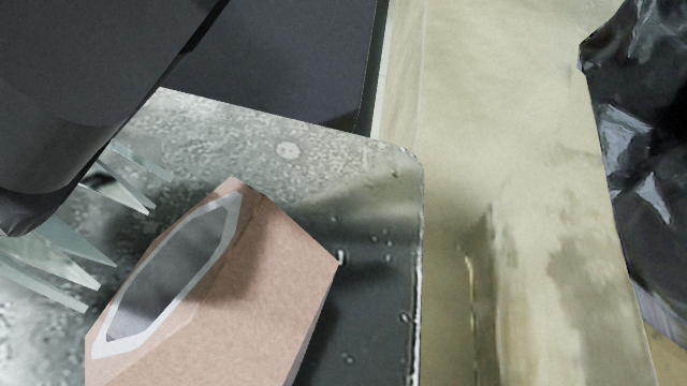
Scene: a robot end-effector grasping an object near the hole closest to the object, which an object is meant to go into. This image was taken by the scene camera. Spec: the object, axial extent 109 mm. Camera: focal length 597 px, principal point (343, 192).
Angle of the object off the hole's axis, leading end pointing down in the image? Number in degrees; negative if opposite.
-9
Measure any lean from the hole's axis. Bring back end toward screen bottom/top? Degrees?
Toward screen top, 9°
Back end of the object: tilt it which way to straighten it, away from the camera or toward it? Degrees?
Toward the camera, 12°
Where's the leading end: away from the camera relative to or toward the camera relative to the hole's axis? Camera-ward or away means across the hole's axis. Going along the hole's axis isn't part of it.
toward
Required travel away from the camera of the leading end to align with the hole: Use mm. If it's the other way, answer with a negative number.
+4
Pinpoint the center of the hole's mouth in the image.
(167, 271)
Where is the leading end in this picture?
(132, 245)
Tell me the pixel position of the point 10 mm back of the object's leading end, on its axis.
(93, 224)
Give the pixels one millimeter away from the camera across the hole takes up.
1.1
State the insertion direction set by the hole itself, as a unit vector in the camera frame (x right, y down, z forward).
[0.65, 0.64, 0.40]
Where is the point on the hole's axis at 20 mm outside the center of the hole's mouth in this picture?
(102, 221)
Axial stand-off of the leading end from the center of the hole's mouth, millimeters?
12 mm
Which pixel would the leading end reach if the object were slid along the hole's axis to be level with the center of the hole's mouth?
(170, 275)
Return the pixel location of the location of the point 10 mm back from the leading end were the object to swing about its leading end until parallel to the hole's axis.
(97, 218)
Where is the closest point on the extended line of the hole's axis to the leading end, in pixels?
(129, 242)
